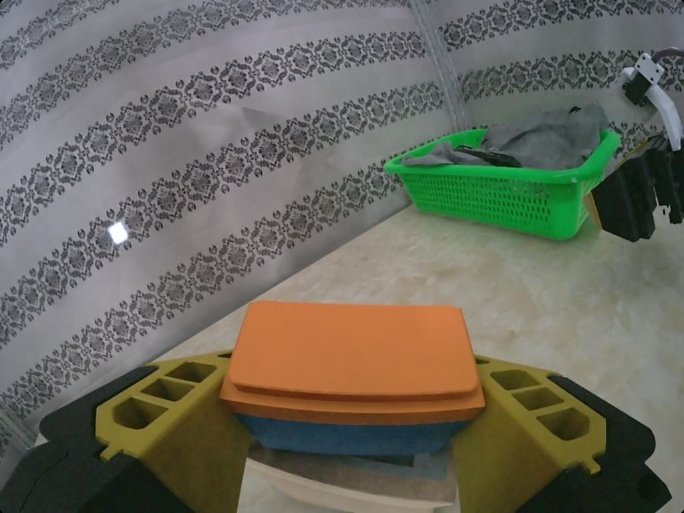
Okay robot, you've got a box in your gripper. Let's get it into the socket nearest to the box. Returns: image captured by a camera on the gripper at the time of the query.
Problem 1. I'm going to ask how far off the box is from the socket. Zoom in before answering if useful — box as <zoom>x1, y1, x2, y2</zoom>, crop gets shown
<zoom>190, 173, 530, 513</zoom>
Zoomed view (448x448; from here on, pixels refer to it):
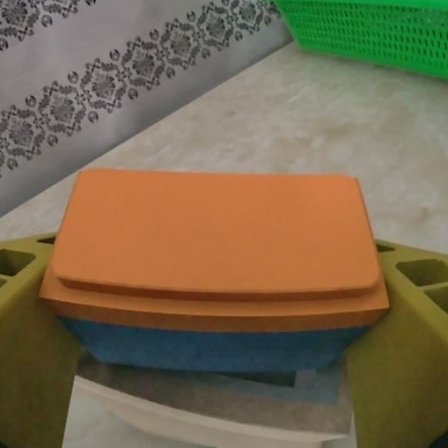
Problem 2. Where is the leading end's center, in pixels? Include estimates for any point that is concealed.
(212, 320)
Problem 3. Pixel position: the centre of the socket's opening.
(212, 316)
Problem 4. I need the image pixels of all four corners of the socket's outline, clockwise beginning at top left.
(129, 243), (326, 285), (313, 390), (89, 336)
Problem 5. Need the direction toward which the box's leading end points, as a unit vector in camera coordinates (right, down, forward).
[0.01, 0.77, 0.63]
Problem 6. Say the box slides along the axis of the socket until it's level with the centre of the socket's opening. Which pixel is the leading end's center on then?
(212, 325)
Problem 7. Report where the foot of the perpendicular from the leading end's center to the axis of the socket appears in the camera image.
(213, 311)
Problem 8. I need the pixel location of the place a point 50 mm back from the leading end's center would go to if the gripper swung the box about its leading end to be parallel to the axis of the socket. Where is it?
(220, 234)
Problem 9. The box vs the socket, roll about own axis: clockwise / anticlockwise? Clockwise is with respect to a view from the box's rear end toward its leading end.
Anticlockwise
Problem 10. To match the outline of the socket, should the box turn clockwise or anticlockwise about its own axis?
Clockwise
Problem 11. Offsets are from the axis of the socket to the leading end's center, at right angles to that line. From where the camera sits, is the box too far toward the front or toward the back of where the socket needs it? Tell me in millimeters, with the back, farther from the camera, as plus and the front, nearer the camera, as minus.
-3 mm
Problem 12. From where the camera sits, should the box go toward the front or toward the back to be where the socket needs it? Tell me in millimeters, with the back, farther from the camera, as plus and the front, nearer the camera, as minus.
+3 mm
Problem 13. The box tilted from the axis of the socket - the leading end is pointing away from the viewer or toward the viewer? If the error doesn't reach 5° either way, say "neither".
neither
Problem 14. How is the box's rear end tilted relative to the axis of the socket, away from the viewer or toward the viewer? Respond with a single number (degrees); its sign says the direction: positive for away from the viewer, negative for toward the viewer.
0.3
